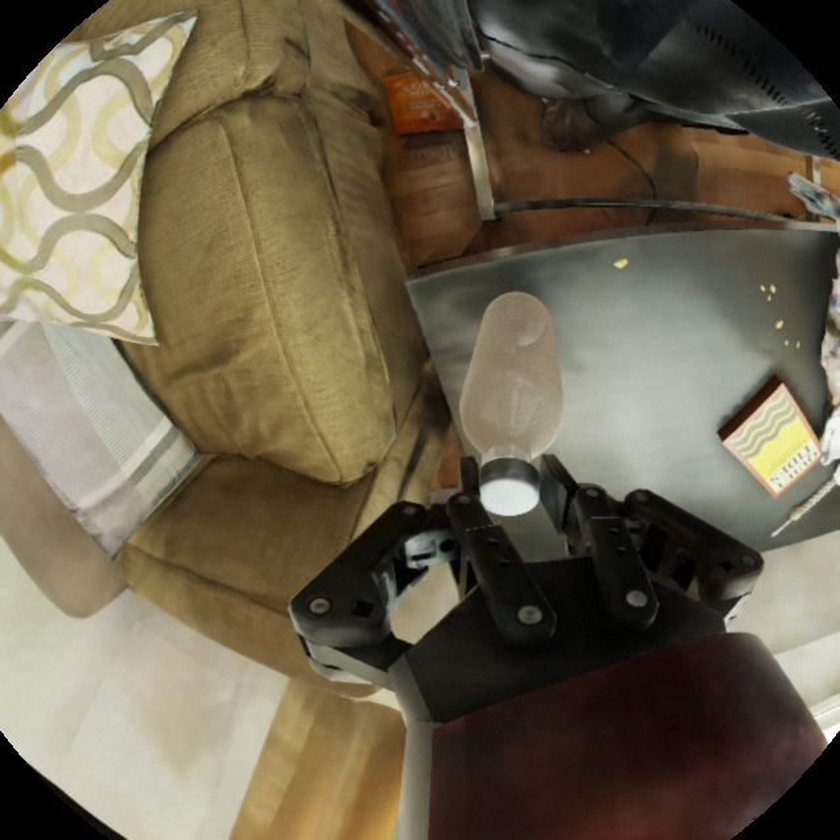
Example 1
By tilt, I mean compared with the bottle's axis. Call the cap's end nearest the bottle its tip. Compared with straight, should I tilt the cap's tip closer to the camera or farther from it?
Farther from the camera.

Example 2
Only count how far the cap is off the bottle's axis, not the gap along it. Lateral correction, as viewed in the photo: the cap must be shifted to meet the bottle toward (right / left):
Left

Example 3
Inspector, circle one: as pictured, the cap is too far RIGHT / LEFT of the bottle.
Right
